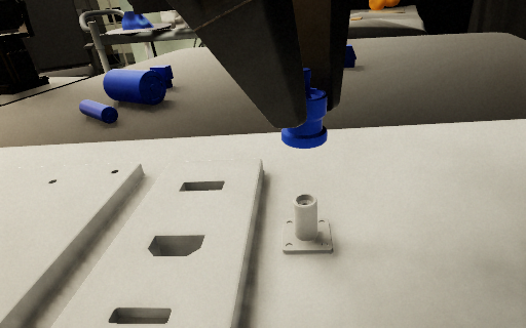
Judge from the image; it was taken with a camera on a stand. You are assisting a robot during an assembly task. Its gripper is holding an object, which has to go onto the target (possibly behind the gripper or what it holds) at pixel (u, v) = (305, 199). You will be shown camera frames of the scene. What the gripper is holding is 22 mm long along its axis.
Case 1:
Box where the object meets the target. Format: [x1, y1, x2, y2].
[150, 30, 380, 260]
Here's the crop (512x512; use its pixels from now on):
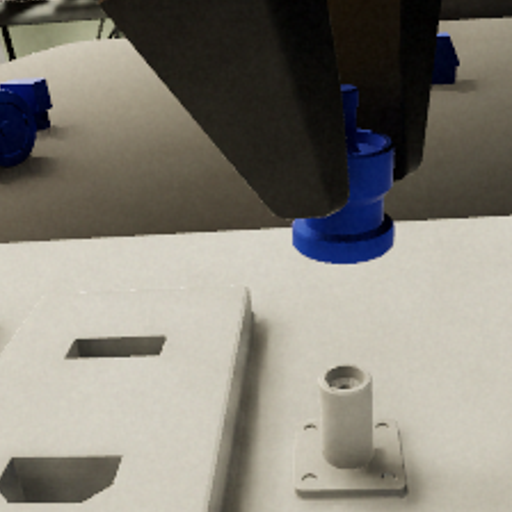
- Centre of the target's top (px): [345, 377]
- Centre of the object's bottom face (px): [342, 243]
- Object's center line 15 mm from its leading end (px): [343, 141]
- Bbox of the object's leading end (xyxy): [292, 223, 394, 265]
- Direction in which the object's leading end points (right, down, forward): [0.05, 0.88, 0.48]
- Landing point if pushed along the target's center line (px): [347, 367]
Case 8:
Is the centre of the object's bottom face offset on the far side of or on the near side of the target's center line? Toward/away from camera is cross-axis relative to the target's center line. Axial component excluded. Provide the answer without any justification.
Far side
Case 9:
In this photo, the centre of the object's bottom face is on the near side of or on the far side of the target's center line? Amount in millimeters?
2.6 mm to the far side
